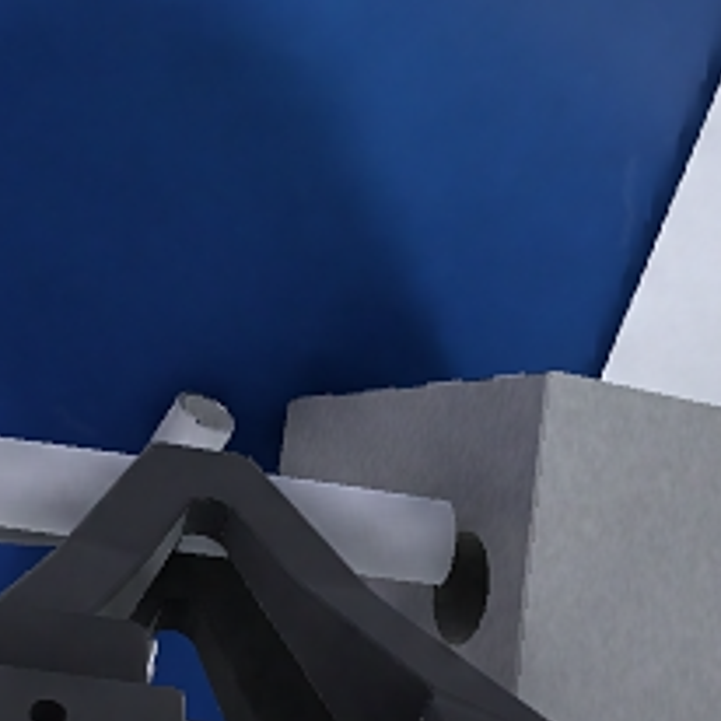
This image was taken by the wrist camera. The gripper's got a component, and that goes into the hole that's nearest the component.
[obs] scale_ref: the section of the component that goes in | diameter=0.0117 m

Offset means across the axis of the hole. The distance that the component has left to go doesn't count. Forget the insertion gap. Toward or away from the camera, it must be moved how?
Toward the camera
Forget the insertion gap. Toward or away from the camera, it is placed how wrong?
Too far away from the camera
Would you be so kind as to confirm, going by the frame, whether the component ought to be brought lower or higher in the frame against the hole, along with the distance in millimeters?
Lower, 5.5 mm
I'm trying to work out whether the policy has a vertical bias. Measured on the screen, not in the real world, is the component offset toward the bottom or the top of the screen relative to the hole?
Top
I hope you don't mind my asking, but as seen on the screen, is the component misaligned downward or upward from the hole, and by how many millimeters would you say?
Upward, 5.5 mm
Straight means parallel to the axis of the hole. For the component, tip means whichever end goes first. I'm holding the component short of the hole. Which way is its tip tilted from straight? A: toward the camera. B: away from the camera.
A
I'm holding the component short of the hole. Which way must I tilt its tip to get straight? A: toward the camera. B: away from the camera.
B
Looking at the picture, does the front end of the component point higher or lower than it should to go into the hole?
higher
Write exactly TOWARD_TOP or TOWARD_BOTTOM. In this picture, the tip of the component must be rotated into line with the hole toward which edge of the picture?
TOWARD_BOTTOM
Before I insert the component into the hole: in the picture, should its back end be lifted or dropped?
Lifted
